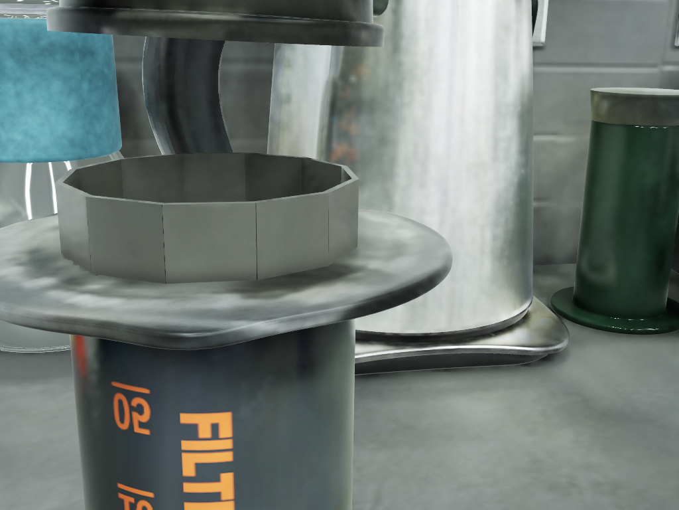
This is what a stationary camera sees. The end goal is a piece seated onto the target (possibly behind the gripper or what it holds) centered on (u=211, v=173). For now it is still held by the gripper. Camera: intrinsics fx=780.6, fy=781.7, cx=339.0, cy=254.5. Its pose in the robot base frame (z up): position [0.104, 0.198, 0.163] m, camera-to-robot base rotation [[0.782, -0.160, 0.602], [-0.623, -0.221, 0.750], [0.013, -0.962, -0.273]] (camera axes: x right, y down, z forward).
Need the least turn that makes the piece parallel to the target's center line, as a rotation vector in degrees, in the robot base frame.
[0, -2, 0]

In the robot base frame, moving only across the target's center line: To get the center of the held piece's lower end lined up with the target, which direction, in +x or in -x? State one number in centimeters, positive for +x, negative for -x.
-1.2

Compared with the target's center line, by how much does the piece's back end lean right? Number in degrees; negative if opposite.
2

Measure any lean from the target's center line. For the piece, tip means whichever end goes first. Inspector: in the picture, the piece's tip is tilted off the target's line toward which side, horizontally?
Left

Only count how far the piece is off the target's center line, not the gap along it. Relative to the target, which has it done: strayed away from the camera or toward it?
away

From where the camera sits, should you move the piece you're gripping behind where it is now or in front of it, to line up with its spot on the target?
In front

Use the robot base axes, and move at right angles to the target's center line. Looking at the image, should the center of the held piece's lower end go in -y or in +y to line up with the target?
-y

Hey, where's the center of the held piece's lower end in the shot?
(220, 40)

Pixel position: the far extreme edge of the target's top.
(211, 152)

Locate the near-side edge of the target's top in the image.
(210, 205)

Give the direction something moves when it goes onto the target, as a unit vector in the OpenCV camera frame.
[-0.01, 0.96, 0.27]

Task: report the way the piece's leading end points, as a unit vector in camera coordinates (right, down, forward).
[-0.04, 0.96, 0.26]

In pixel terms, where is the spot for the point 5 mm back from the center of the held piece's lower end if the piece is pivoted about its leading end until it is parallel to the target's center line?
(220, 17)

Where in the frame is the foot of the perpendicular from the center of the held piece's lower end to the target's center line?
(207, 41)

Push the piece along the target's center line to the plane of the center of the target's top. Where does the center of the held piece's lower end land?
(224, 160)
